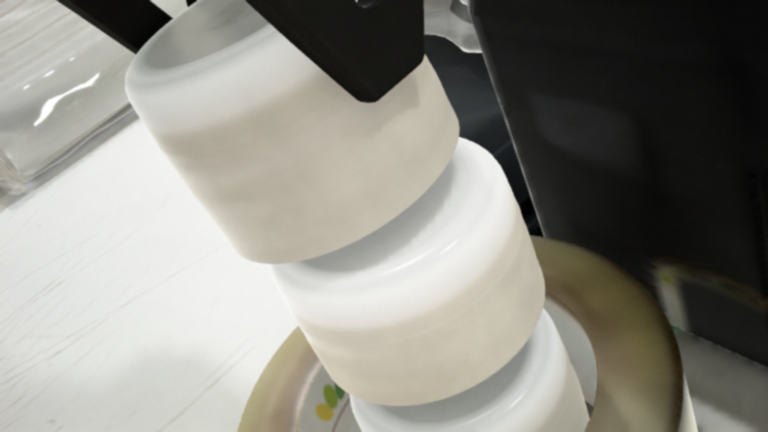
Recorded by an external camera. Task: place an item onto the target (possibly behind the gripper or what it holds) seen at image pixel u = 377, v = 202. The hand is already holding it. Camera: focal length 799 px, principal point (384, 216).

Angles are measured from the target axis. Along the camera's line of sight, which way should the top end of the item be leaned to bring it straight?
Toward the camera
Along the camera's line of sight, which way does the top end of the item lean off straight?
Away from the camera
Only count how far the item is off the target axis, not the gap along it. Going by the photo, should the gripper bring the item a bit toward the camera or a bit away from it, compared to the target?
A bit toward the camera, 7 mm.
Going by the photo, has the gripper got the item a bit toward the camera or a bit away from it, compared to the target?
A bit away from the camera, 7 mm.
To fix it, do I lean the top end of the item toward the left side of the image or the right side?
Right side
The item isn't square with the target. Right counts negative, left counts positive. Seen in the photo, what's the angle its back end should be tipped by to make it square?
-3.7°
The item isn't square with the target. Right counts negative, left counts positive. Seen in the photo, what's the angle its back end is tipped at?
3.7°
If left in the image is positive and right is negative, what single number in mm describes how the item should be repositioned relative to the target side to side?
-4 mm
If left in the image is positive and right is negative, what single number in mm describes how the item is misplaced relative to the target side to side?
+4 mm
